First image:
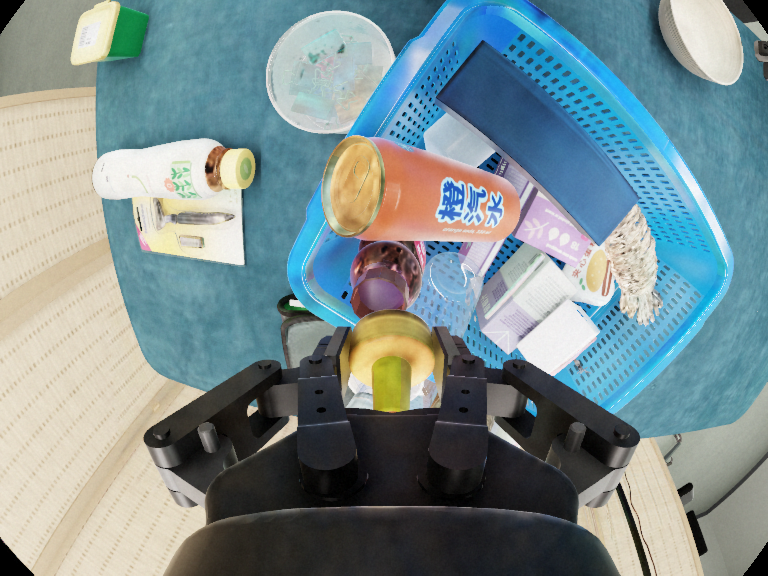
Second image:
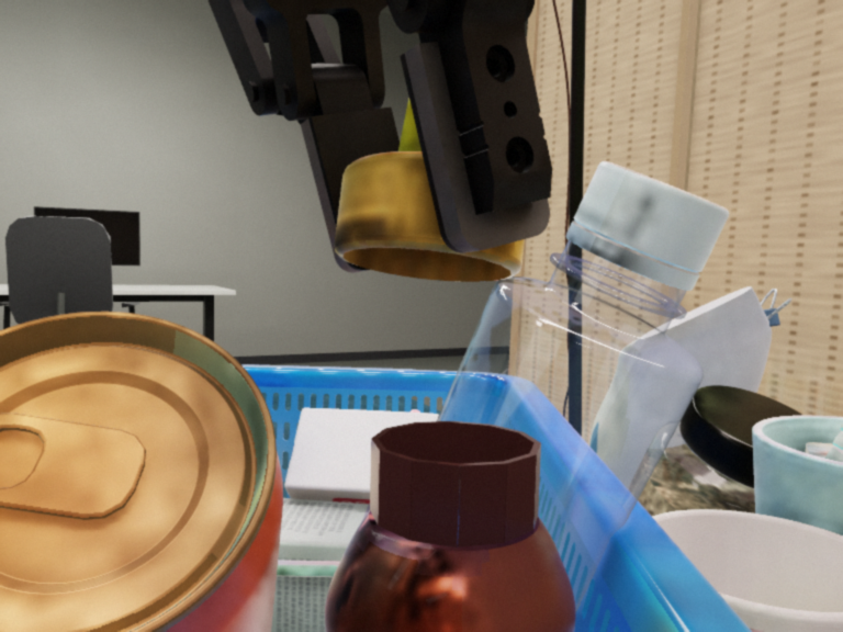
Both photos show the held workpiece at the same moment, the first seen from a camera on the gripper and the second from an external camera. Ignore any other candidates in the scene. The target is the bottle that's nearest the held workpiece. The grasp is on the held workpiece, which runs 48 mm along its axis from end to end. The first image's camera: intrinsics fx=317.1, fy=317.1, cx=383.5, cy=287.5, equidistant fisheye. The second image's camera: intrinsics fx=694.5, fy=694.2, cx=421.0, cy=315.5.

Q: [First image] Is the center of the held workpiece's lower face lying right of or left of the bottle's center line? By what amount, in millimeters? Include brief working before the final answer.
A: Leading end at [391, 337], bottle at [378, 303]
Gap along the axis ≈ 36.0 mm
Pushed straight on, it lands at [397, 303]
Its miss has a component of 19.0 px right
Scale that way ≈ 1.65 px/mm
Offset = 19.0 / 1.65 = 11.5 mm
Answer: right, 11.5 mm

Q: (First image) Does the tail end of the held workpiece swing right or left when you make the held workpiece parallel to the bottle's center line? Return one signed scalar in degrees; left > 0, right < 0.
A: 8

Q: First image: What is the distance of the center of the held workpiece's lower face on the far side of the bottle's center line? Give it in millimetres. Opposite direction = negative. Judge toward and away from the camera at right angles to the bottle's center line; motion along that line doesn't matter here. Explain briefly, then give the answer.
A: The first image: leading end at [391, 337], bottle at [378, 303]
The second image: leading end at [426, 266], bottle at [456, 440]
Let g be the gap along the axis, d the offset away from the first image's camera, and s the offset to the right in the first image
s ≈ 11.5 mm
In the first image it looks 15.2 mm out along the axis: 0.51 g + 0.86 d - 0.05 s = 15.2
In the second image it looks 37.2 mm out along the axis: 0.97 g + 0.1 d + 0.23 s = 37.2
Solving: g = 35.9 mm, d = -3.0 mm
Answer: -3.0

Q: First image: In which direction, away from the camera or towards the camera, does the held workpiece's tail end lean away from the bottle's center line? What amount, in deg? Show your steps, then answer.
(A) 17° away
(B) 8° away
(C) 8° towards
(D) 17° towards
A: Leading end at [391, 337]
30 mm back along its center line: [391, 385]
If it were straight, that would be at [384, 378]
The difference has a component of 6.7 px away from the camera
At about 1.62 px/mm, that's 6.7 / 1.62 = 4.1 mm
Its tail end leans asin(4.1 / 30) = 8° that way, so its leading end points towards the camera
Answer: B
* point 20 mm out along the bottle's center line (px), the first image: [373, 320]
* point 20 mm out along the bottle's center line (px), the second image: [459, 345]
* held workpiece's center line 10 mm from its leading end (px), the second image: [431, 221]
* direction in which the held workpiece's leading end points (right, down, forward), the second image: [-0.11, 0.99, -0.10]
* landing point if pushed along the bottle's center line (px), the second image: [422, 428]

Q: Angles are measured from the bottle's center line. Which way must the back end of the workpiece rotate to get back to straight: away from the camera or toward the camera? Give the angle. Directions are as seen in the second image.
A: Toward the camera, 10°
